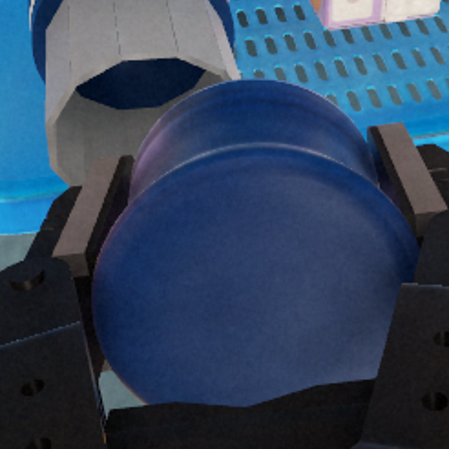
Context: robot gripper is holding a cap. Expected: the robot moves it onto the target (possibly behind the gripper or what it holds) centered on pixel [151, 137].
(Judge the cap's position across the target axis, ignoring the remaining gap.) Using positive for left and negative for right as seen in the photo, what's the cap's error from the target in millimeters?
-17 mm
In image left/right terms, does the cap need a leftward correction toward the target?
Yes
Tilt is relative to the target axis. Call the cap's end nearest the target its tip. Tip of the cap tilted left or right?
Right
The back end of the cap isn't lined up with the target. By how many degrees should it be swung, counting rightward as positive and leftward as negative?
+7°
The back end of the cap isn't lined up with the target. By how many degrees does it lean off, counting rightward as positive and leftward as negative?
-7°
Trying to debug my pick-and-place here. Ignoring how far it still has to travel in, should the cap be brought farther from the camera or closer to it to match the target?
Closer
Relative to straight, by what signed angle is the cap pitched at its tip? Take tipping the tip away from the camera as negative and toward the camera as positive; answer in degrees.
-17°
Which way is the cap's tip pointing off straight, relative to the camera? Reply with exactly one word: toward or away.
away
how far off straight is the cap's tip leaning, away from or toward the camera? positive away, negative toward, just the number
+17°
